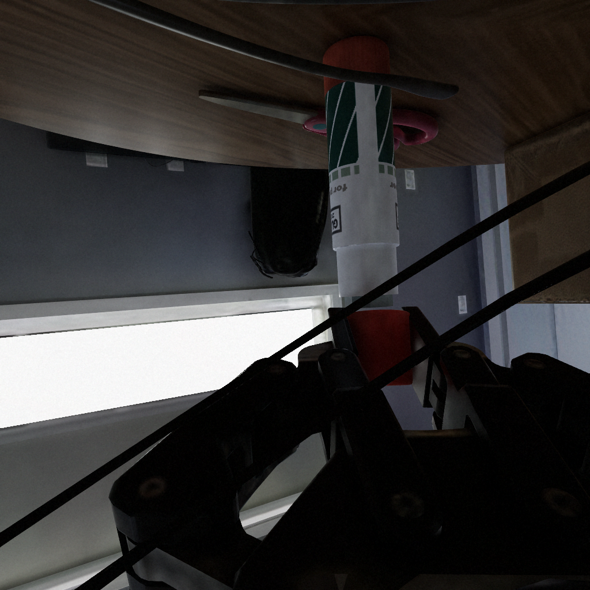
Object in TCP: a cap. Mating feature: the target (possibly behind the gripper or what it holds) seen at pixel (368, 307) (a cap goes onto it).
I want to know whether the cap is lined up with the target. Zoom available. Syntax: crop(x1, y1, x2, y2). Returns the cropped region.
crop(330, 280, 440, 390)
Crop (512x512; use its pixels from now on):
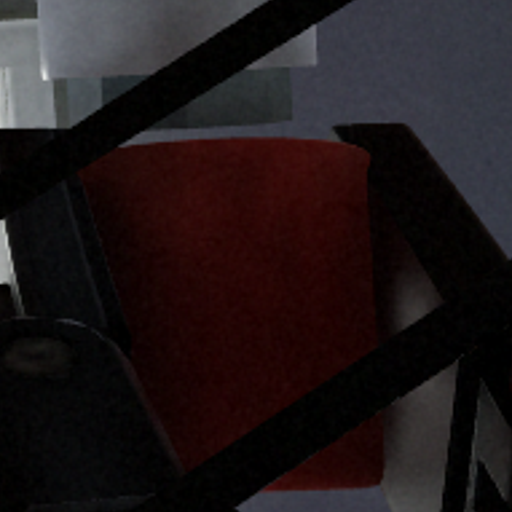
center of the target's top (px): [180, 125]
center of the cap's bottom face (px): [206, 162]
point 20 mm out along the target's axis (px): [192, 357]
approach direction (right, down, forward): [-0.05, -1.00, 0.01]
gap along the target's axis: 3.0 mm
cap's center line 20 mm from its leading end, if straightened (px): [219, 404]

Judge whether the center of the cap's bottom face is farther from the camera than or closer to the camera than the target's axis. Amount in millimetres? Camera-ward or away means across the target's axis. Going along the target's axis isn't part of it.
Unclear from this view: probably between 21.0 mm closer and 9.0 mm farther. A closer look or another angle would help.

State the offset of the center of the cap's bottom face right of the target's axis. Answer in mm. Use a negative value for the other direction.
2.0

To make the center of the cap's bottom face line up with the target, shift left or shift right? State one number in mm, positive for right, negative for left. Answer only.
-2.0

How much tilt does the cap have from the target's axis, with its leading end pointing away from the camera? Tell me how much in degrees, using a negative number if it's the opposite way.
11
